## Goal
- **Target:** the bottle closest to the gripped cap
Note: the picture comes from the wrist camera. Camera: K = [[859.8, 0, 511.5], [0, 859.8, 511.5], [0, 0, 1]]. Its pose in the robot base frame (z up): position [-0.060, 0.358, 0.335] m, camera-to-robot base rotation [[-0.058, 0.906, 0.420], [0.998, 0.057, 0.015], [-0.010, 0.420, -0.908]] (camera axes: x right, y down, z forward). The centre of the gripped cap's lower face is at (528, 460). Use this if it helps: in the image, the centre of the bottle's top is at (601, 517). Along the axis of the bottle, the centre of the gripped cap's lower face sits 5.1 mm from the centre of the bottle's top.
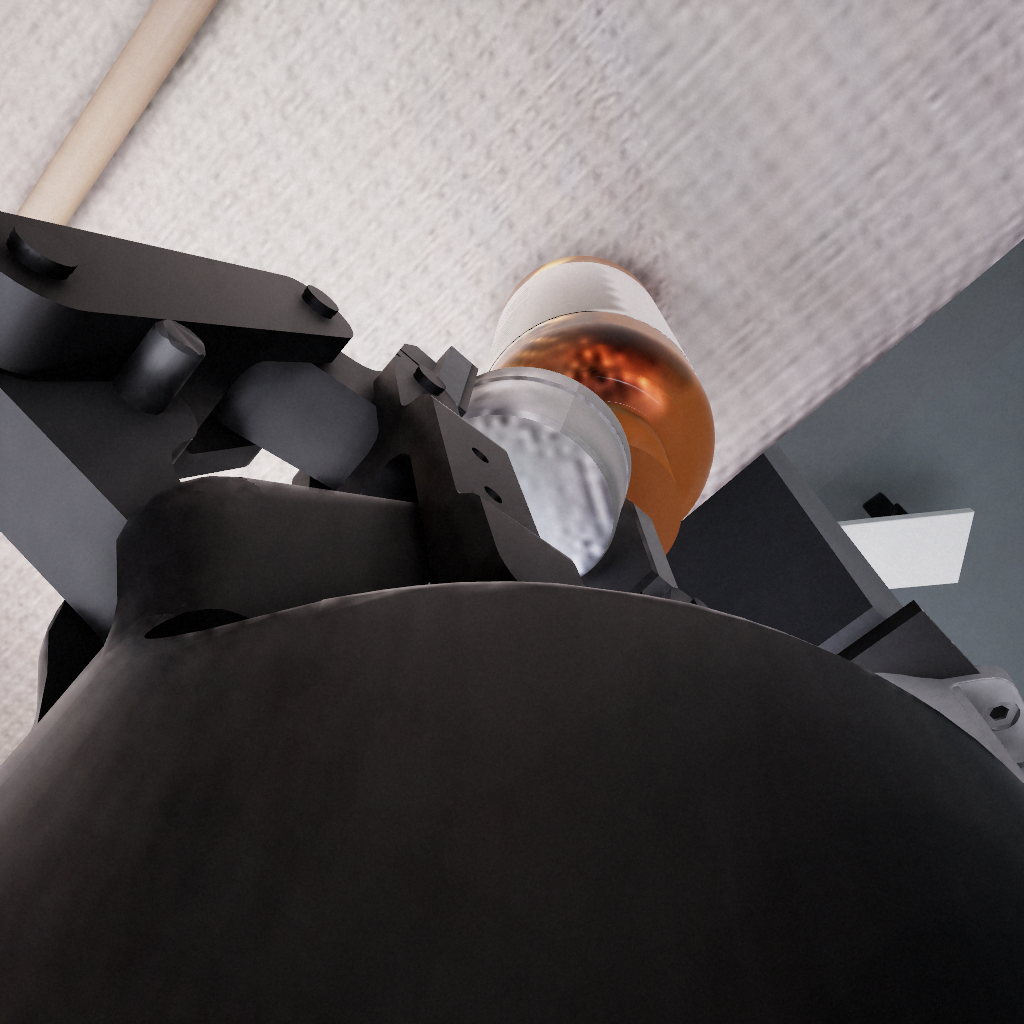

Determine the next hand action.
Tilt the gripped cap's back end 11.6 degrees to the right and 7.3 degrees toward the viewer, pivoting on its leading end. Move the gripped cap 13.4 mm to the right and 16.7 mm away from the viewer. Then push it straight on.
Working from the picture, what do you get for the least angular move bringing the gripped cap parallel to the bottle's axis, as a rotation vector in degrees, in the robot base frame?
[-10, -9, 0]
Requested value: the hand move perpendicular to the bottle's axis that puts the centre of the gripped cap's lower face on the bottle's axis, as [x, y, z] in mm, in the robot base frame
[13.8, 16.4, 0.0]
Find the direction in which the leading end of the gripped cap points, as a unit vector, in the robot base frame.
[-0.16, 0.17, -0.97]
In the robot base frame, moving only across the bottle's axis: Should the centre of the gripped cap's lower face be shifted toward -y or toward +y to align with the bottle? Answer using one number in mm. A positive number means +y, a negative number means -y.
16.4
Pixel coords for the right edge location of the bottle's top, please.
(682, 507)
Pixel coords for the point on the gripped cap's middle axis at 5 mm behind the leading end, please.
(524, 473)
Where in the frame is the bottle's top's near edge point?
(593, 441)
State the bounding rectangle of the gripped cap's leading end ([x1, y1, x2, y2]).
[430, 366, 631, 544]
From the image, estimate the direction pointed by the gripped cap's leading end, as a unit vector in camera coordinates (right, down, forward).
[0.19, -0.54, 0.82]
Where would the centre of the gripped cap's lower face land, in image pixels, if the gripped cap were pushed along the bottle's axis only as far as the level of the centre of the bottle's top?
(528, 451)
